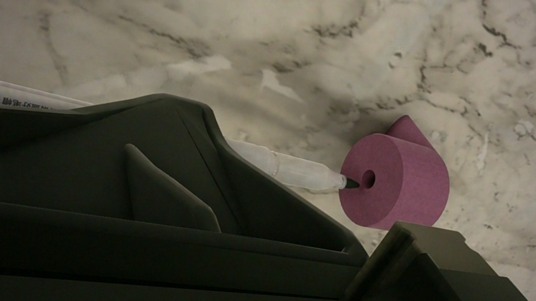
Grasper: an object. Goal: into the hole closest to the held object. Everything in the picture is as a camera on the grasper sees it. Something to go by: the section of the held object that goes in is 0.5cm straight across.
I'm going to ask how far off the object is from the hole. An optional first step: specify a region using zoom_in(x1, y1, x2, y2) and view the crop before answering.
zoom_in(260, 110, 390, 240)
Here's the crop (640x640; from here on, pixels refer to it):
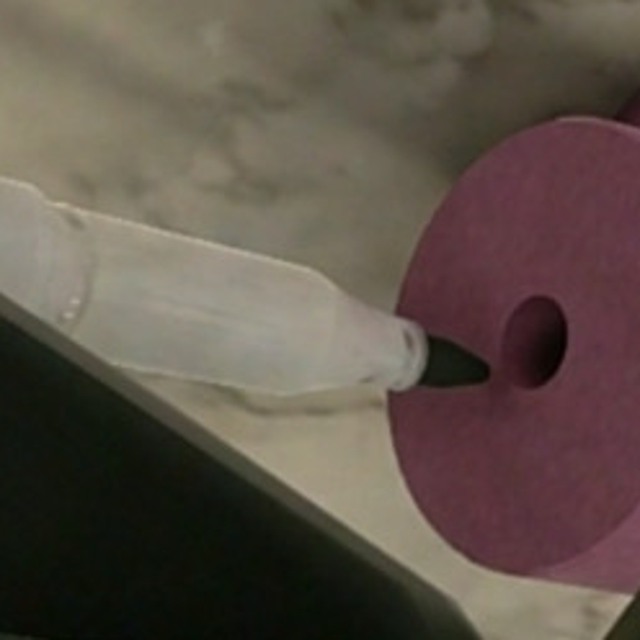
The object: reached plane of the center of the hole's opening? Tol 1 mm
yes
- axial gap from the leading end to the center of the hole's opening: 0 mm
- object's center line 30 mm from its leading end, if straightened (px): [103, 289]
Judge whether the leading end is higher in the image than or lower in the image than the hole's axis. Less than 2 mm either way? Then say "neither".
lower
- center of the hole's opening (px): [534, 342]
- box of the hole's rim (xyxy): [500, 294, 568, 390]
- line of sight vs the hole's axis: 48 degrees
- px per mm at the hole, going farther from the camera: 10.6
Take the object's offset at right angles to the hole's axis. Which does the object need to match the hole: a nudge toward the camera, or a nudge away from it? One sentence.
It needs a nudge toward the camera.
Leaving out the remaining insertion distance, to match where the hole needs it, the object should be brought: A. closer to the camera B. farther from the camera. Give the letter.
A
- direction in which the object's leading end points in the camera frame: [0.84, 0.20, 0.50]
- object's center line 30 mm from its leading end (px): [103, 289]
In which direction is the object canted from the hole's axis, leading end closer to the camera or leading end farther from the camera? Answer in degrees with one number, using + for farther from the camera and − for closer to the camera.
0
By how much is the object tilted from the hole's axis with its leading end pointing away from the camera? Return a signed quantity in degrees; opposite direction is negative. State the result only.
0
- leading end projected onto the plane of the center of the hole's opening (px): [492, 374]
